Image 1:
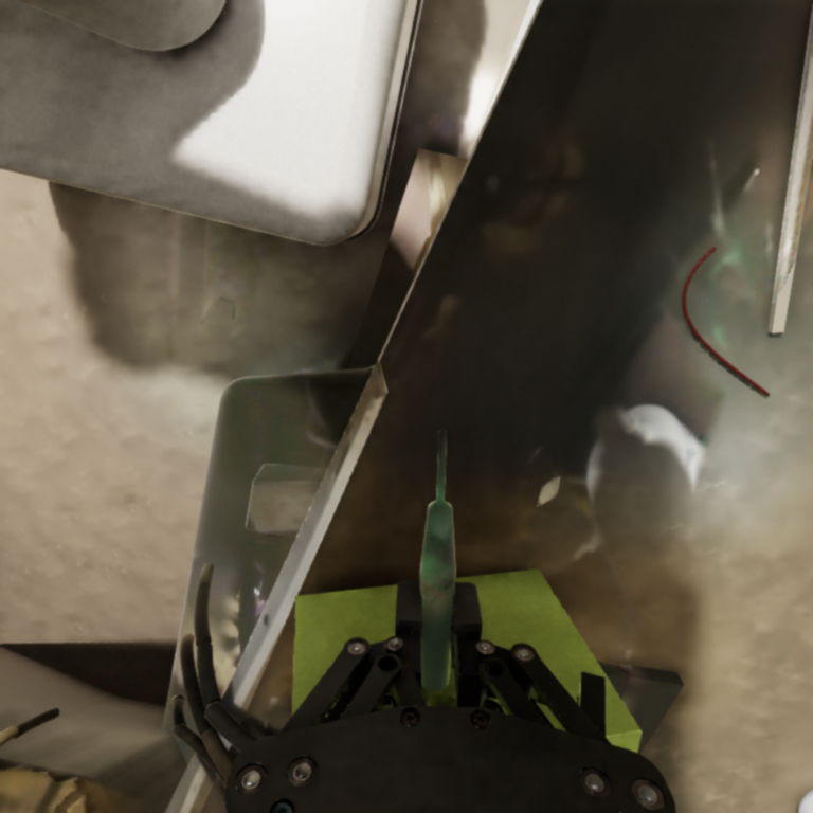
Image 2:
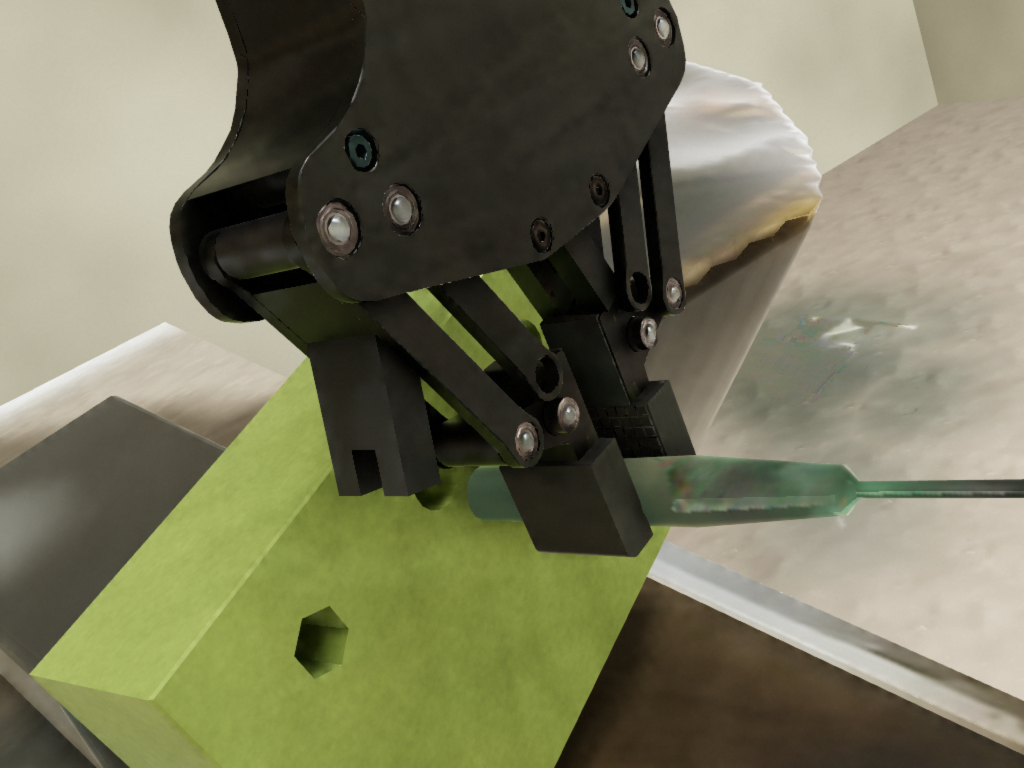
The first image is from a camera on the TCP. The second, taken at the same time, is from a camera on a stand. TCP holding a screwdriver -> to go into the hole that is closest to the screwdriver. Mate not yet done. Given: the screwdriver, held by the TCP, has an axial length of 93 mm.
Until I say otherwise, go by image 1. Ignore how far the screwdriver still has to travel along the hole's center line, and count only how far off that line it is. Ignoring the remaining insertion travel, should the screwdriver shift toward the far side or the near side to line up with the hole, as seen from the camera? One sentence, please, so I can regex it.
It should shift toward the near side.
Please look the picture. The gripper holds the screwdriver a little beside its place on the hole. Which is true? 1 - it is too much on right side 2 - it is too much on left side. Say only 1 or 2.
2
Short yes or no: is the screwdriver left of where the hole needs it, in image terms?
Yes
